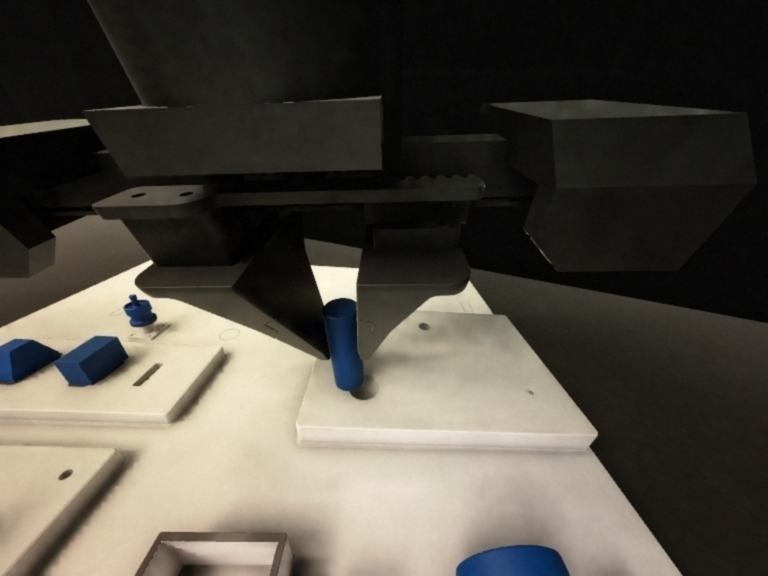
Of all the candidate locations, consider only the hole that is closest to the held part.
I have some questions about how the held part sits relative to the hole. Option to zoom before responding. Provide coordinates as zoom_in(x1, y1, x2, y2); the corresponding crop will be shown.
zoom_in(260, 280, 440, 460)
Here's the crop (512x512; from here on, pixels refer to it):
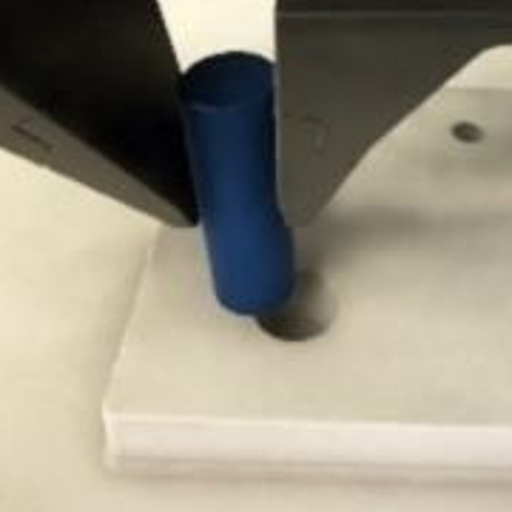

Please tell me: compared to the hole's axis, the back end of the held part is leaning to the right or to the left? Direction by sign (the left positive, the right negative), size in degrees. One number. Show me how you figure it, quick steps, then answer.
Lower end at [255, 281]
30 mm back along its center line: [240, 166]
If it were straight, that would be at [257, 160]
The difference has a component of 15.9 px to the left
At about 5.77 px/mm, that's 15.9 / 5.77 = 2.8 mm
Its back end leans asin(2.8 / 30) = 5° that way, so its lower end points to the right
Answer: +5

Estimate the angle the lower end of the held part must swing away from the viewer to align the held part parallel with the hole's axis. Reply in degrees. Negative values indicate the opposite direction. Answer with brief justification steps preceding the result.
If it were straight, the held part would be seen about 41° from end-on
It's seen about 39° from end-on
Its back end leans 41 - 39 = 2° toward the viewer, so its lower end points away from the viewer
Answer: -2

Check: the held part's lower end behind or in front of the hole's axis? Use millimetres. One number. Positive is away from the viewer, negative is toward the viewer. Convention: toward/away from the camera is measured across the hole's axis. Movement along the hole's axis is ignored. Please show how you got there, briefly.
Lower end at [255, 281], hole at [295, 303]
Gap along the axis ≈ 3.2 mm
Pushed straight in, it lands at [255, 292]
Its miss has a component of 11.3 px away from the viewer
Scale that way ≈ 4.16 px/mm
Offset = 11.3 / 4.16 = 2.7 mm
Answer: +2.7
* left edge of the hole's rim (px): [252, 303]
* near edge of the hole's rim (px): [295, 341]
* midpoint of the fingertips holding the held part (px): [239, 210]
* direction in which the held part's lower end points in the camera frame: [0.02, 0.85, 0.52]
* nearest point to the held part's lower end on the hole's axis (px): [296, 291]
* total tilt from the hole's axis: 6 degrees
